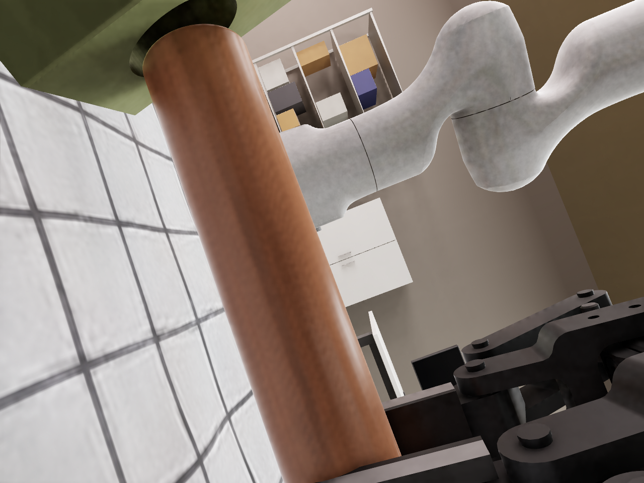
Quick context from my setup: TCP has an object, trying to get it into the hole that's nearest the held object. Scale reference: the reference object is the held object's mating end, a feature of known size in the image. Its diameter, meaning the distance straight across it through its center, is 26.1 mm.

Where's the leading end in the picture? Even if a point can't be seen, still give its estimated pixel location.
[196, 60]
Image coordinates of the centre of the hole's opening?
[185, 38]
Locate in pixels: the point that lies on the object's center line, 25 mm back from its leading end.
[229, 151]
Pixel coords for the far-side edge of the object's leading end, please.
[211, 87]
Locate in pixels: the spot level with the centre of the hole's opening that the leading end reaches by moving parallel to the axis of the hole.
[185, 44]
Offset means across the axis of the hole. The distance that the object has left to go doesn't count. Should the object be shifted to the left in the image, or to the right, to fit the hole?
It should be shifted to the right.
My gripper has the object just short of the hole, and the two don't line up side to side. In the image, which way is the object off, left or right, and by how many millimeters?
Left, 1 mm
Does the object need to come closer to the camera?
Yes.
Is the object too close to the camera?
No.
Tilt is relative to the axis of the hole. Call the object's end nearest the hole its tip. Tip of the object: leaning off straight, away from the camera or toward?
Away
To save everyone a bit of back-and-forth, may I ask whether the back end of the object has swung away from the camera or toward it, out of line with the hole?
Toward
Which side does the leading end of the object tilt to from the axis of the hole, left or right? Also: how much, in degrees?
14 degrees right
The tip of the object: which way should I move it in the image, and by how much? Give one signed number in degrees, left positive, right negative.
14°
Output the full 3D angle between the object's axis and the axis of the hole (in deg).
23
